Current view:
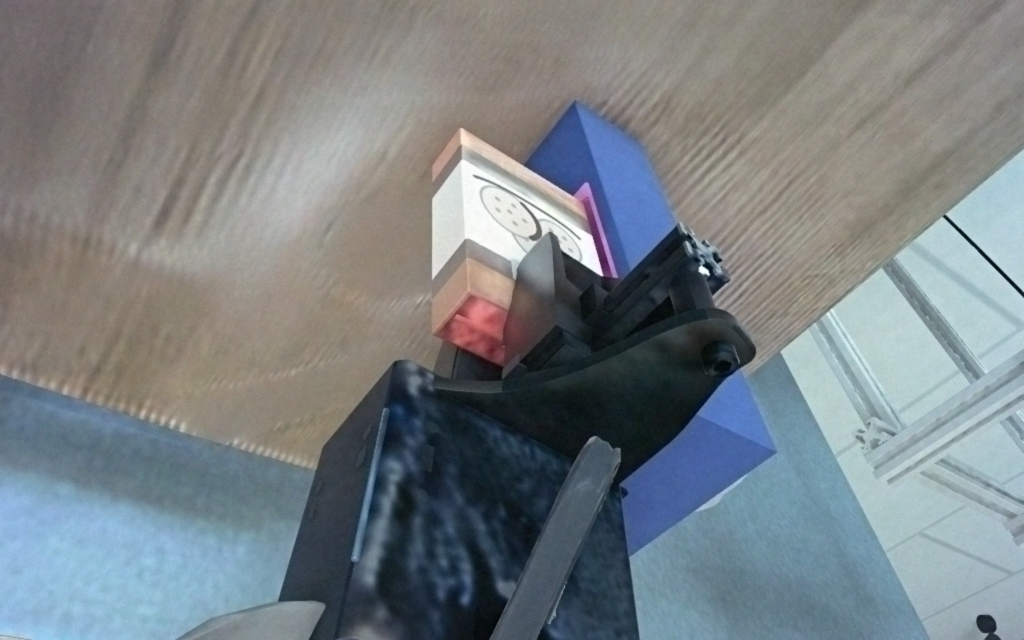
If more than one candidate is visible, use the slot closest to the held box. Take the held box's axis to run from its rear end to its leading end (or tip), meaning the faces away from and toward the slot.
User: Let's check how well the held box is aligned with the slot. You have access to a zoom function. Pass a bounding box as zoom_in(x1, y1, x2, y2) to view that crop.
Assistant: zoom_in(370, 90, 800, 520)
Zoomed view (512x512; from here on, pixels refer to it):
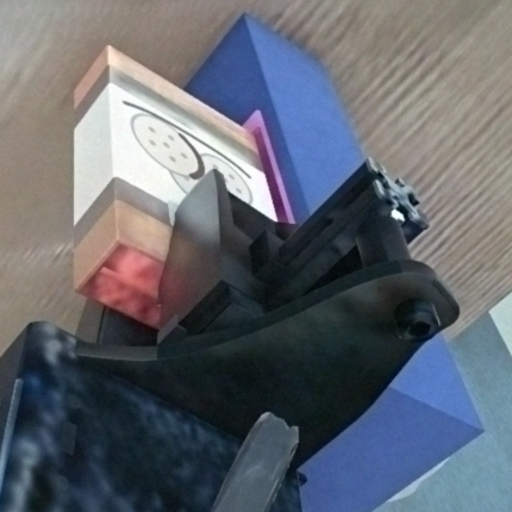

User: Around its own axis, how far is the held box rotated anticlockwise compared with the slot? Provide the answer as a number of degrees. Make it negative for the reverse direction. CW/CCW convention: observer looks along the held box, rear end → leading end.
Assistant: 0.3

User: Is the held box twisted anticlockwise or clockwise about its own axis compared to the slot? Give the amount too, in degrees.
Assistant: anticlockwise, 0.3 deg

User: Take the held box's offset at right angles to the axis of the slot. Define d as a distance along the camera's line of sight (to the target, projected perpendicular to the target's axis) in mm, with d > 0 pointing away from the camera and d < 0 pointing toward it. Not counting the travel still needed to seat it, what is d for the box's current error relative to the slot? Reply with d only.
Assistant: -2.3

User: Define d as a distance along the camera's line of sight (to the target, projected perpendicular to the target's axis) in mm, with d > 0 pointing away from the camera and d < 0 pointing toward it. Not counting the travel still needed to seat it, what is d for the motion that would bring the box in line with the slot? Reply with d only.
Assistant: 2.3

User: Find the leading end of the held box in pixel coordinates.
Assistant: (257, 240)

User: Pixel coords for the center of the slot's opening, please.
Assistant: (260, 242)

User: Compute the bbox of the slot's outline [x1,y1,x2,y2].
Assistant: [214, 123, 323, 393]

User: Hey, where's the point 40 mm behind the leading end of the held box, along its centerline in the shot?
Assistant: (117, 164)

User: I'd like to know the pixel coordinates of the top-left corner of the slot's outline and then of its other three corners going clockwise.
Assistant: (259, 123), (323, 337), (261, 393), (214, 174)

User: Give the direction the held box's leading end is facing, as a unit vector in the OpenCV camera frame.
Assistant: [0.80, 0.40, 0.44]

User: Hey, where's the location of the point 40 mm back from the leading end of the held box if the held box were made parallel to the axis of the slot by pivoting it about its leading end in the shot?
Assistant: (116, 167)

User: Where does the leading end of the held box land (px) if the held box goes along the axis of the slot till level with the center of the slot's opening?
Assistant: (264, 244)

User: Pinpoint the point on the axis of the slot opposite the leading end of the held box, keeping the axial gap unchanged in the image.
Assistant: (252, 238)
